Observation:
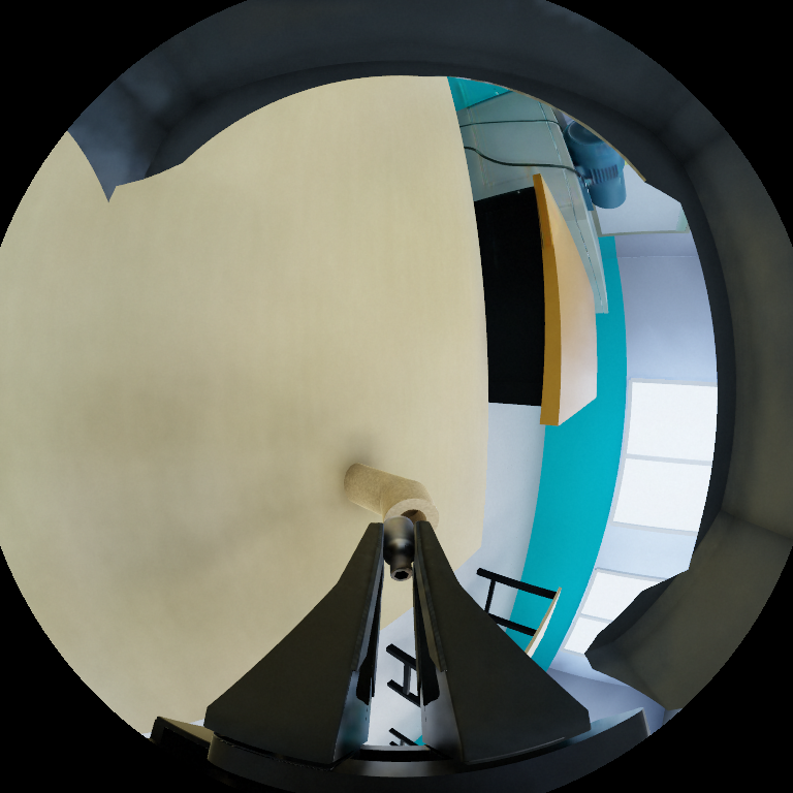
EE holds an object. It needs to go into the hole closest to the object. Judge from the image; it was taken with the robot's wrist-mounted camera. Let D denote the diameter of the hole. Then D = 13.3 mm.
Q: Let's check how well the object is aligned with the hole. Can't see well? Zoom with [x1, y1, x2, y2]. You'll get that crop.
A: [300, 450, 460, 610]
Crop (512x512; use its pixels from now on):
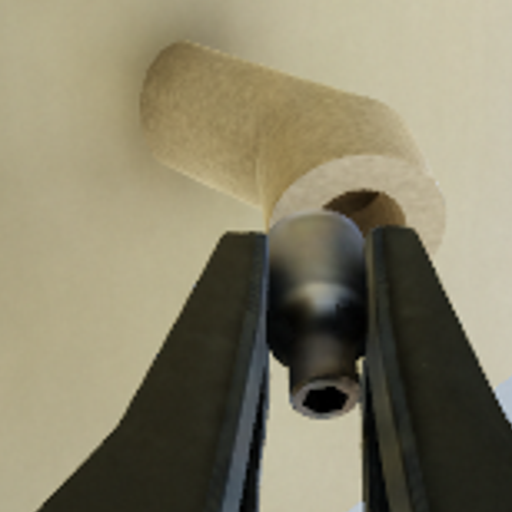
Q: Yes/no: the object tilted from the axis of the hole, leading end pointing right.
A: yes
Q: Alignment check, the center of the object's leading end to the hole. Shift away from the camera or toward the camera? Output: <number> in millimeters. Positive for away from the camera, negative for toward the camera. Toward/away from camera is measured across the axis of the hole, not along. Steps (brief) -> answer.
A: Leading end at (312, 245), hole at (358, 230)
Gap along the axis ≈ 14.2 mm
Pushed straight in, it lands at (298, 182)
Its miss has a component of 61.2 px toward the camera
Scale that way ≈ 6.2 px/mm
Offset = 61.2 / 6.2 = 9.9 mm
So: 9.9
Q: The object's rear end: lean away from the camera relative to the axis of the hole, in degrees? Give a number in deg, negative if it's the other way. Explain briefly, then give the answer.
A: Leading end at (312, 245)
20 mm back along its center line: (323, 374)
If it were straight, that would be at (338, 357)
The difference has a component of 14.3 px away from the camera
At about 7.1 px/mm, that's 14.3 / 7.1 = 2.0 mm
Its rear end leans asin(2.0 / 20) = 6° that way, so its leading end points toward the camera
So: 6
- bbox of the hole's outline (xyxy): [309, 189, 406, 270]
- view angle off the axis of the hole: 36 degrees
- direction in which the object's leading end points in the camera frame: [-0.05, -0.28, 0.96]
